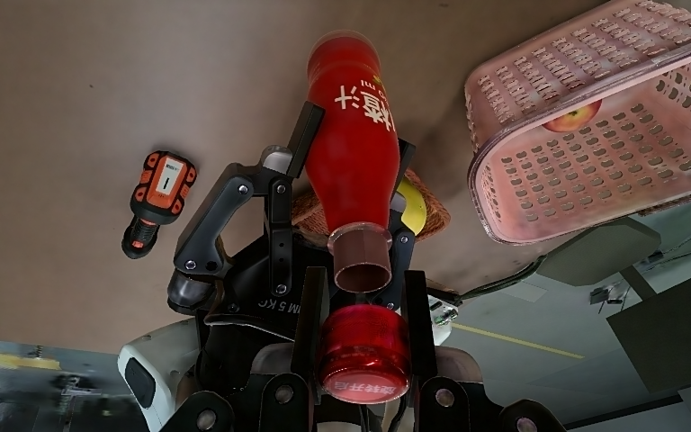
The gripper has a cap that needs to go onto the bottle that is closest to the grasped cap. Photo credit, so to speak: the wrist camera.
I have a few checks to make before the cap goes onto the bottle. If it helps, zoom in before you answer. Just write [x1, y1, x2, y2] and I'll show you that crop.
[220, 140, 500, 420]
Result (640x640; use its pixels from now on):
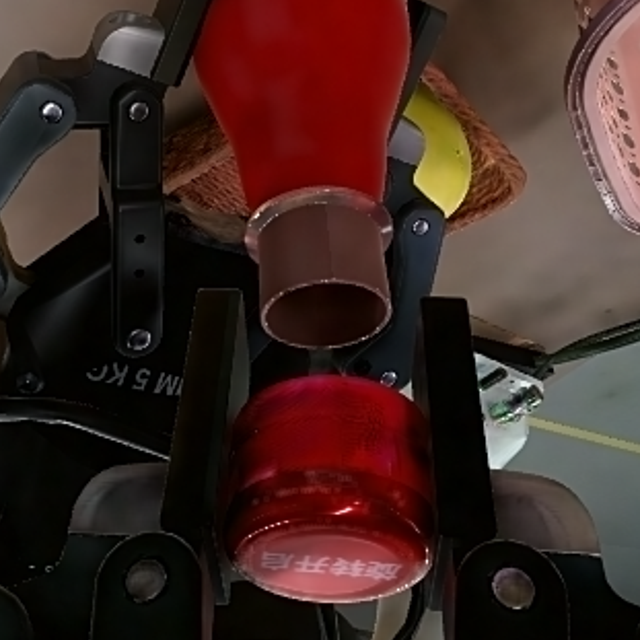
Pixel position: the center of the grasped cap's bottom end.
x=330, y=431
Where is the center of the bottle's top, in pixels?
x=326, y=316
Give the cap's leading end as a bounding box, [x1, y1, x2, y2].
[233, 373, 428, 480]
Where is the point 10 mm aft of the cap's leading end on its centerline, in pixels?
x=330, y=497
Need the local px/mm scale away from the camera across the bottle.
2.9
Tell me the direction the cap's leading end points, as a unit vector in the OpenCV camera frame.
[0.04, -0.66, 0.75]
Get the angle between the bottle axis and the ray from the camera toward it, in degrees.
59 deg
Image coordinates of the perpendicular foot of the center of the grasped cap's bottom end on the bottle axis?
x=341, y=469
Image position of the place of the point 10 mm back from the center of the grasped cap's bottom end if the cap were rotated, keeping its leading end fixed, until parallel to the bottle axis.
x=337, y=501
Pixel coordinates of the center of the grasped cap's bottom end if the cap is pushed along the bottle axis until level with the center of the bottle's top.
x=315, y=270
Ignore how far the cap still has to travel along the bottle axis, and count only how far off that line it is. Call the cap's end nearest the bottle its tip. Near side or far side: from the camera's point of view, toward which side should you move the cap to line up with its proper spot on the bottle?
Far side
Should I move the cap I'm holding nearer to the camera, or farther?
I should move it farther.
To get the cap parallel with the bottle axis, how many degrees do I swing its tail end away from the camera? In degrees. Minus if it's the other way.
8
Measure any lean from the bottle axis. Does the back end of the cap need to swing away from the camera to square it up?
Yes
